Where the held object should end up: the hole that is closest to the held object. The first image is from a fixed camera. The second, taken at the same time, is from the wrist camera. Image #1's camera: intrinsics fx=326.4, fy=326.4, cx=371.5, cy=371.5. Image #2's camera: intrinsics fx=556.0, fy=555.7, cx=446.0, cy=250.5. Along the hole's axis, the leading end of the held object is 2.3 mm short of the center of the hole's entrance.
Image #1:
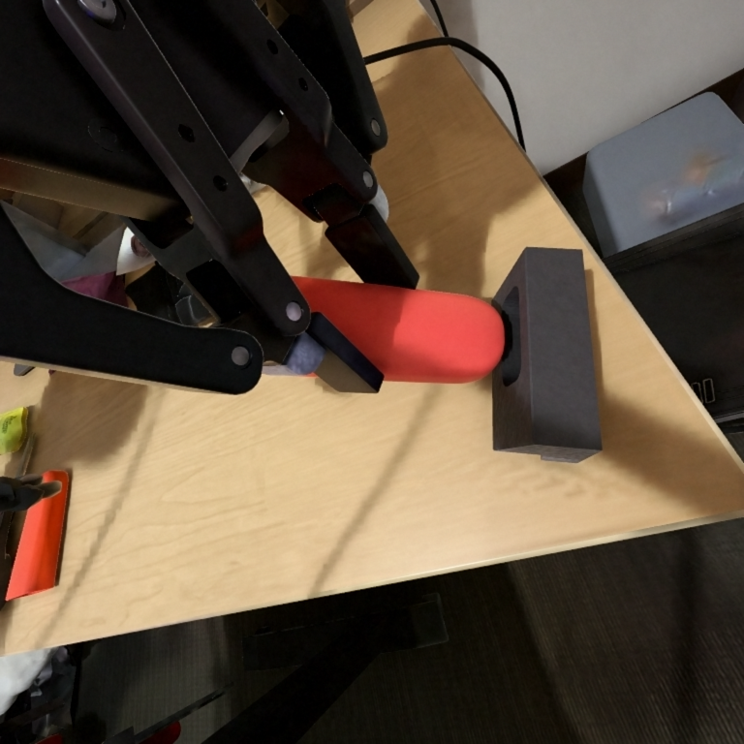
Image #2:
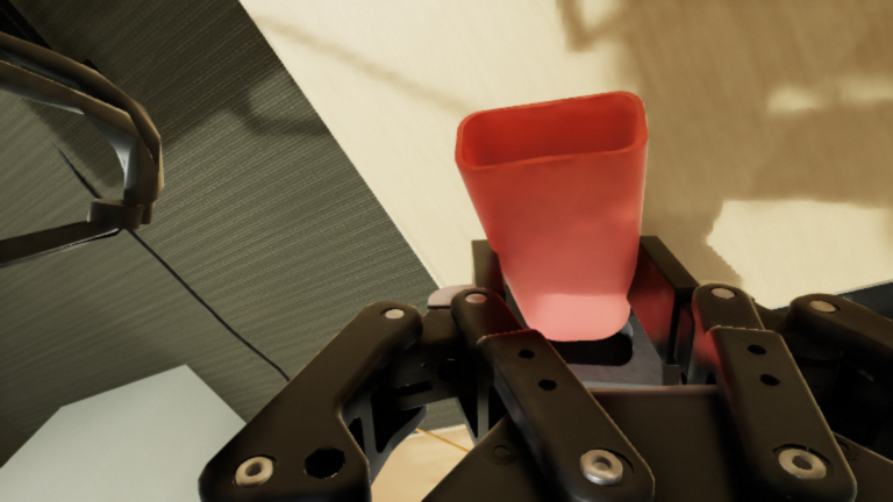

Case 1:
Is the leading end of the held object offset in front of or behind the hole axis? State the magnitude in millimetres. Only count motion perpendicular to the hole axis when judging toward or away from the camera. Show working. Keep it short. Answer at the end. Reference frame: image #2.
Image #2: leading end at [578, 323], hole at [579, 339]
Image #1: leading end at [499, 342], hole at [510, 336]
Let g be the gap along the axis, d the offset away from image #2's camera, and s the offset to the right in image #2
s ≈ 0.6 mm
In image #2 it looks 5.8 mm out along the axis: 0.4 g + 0.92 d = 5.8
In image #1 it looks 3.7 mm out along the axis: 0.95 g + 0.26 d + 0.18 s = 3.7
Solving: g = 2.3 mm, d = 5.3 mm
Answer: 5.3 mm behind
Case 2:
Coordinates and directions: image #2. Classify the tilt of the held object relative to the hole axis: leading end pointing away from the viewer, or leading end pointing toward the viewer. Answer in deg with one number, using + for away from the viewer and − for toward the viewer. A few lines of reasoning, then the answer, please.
If it were straight, the held object would be seen about 25° from end-on
It's seen about 24° from end-on
Its tail end leans 25 - 24 = 1° toward the viewer, so its leading end points away from the viewer
Answer: 1
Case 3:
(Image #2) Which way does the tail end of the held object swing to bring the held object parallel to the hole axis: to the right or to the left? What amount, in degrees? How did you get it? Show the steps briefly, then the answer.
Leading end at [578, 323]
50 mm back along its center line: [567, 255]
If it were straight, that would be at [565, 254]
The difference has a component of 1.1 px to the right
At about 3.35 px/mm, that's 1.1 / 3.35 = 0.3 mm
Its tail end leans asin(0.3 / 50) = 0° that way
Answer: 0°
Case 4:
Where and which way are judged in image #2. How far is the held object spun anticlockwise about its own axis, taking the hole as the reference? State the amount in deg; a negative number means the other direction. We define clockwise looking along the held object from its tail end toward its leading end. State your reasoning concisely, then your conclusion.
Across its leading end, its midline runs from [552, 325] to [605, 322]
Matched to the hole, that would run from [552, 323] to [605, 324]
So it's rolled about 5° anticlockwise
Answer: 5
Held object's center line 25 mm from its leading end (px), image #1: [437, 337]
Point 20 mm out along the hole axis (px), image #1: [458, 333]
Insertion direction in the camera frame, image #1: [0.99, 0.08, -0.07]
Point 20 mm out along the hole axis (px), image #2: [575, 316]
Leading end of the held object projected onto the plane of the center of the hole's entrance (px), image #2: [578, 326]
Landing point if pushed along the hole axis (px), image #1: [505, 342]
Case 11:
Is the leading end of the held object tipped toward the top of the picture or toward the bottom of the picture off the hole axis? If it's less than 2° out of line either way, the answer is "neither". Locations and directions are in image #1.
neither
